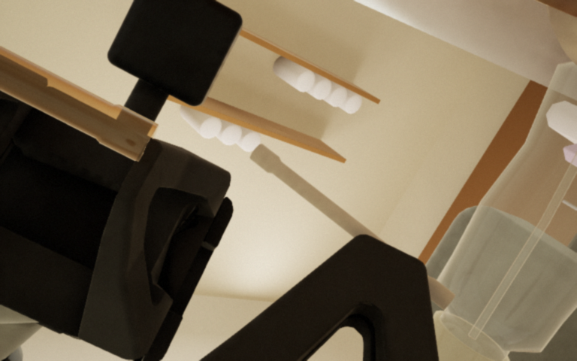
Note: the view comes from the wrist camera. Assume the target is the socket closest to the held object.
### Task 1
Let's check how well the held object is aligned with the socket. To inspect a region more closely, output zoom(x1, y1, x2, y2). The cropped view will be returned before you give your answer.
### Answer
zoom(60, 0, 370, 310)
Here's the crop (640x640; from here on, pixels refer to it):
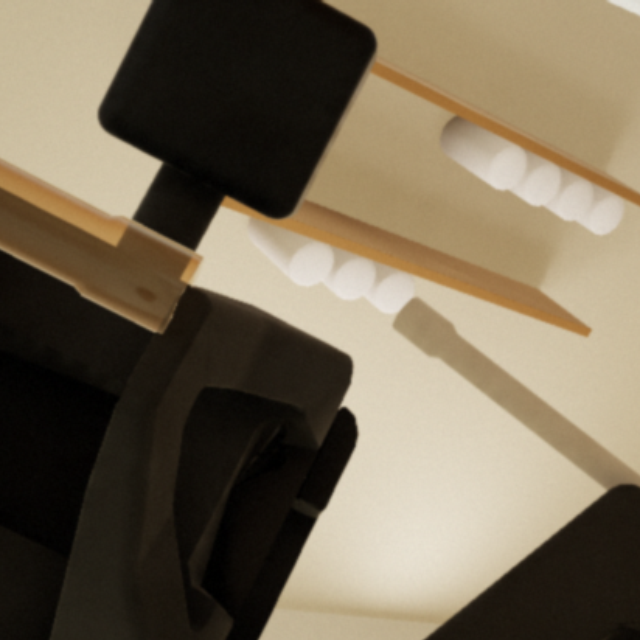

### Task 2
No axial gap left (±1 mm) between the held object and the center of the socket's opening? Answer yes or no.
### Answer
no

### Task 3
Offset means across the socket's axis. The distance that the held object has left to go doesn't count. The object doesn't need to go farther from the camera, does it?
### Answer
Yes, it does.

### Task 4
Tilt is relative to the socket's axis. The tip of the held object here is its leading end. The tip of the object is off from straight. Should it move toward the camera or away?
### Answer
toward

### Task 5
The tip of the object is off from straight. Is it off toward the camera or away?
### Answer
away

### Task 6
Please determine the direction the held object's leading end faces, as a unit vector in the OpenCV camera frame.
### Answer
[-0.77, -0.60, 0.22]

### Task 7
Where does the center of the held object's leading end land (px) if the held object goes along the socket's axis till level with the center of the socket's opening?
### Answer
(212, 223)

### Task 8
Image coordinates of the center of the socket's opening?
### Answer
(181, 296)

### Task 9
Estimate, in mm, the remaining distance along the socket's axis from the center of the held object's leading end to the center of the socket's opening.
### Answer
21 mm

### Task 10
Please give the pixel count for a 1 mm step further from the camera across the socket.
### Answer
1.3

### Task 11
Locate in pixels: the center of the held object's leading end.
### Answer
(404, 311)

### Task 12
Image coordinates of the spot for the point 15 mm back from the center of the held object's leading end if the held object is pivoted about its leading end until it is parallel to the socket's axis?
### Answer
(535, 371)

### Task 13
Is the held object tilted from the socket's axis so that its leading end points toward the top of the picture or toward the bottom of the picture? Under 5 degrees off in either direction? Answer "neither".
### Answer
up

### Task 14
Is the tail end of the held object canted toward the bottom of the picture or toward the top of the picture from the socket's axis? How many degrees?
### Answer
13 degrees down

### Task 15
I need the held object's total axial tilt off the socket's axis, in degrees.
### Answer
23
